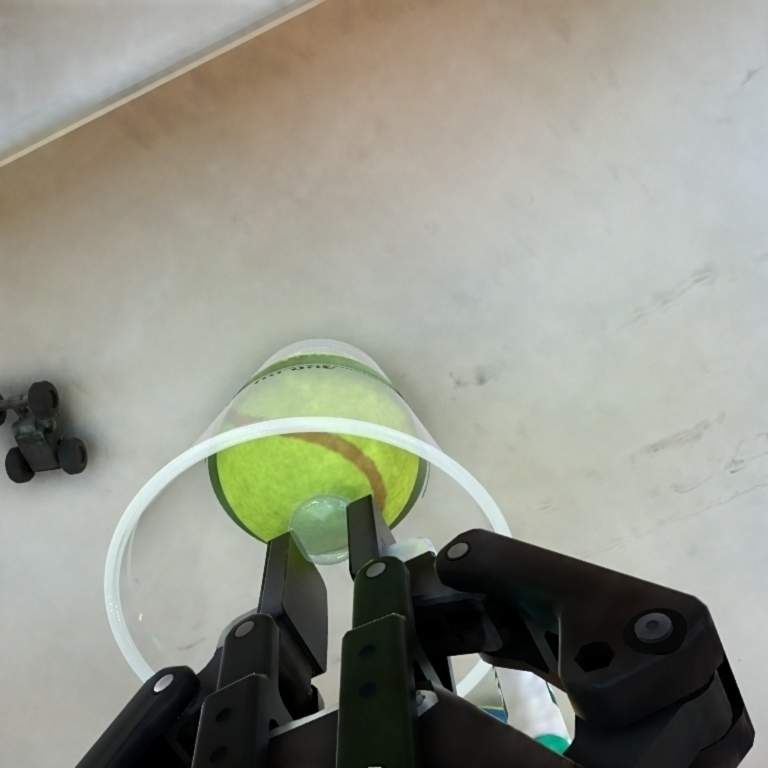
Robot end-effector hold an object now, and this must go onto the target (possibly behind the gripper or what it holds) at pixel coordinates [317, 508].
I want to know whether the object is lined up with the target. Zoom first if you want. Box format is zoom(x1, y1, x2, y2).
zoom(260, 440, 380, 560)
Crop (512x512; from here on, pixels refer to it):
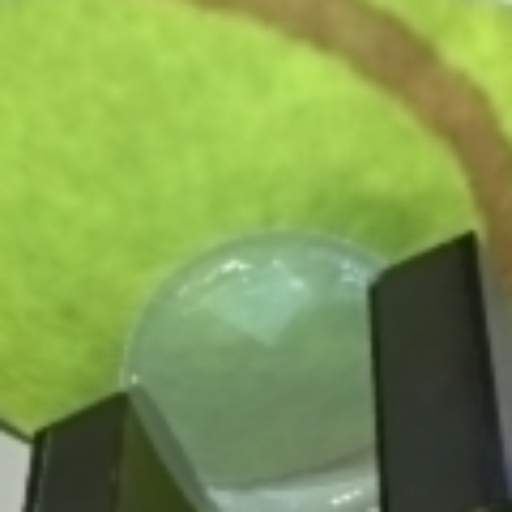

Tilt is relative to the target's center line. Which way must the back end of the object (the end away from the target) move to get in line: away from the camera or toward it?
Away from the camera

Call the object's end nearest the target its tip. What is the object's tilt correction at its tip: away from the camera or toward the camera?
The tip needs 7° toward the camera.
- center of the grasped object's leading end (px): (285,361)
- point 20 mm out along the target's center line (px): (241,474)
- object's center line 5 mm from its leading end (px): (284,398)
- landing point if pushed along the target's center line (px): (285,312)
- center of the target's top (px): (246,290)
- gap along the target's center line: 5.7 mm
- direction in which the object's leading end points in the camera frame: [-0.07, -0.28, 0.96]

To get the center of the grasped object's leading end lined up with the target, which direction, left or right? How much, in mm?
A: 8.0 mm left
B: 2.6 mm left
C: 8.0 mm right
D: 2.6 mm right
B

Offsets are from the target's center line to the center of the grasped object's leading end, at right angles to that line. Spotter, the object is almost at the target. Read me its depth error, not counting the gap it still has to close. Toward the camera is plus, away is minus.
-1.7 mm

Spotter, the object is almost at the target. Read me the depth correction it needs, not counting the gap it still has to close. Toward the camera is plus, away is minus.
+1.7 mm
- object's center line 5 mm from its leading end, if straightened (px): (285,406)
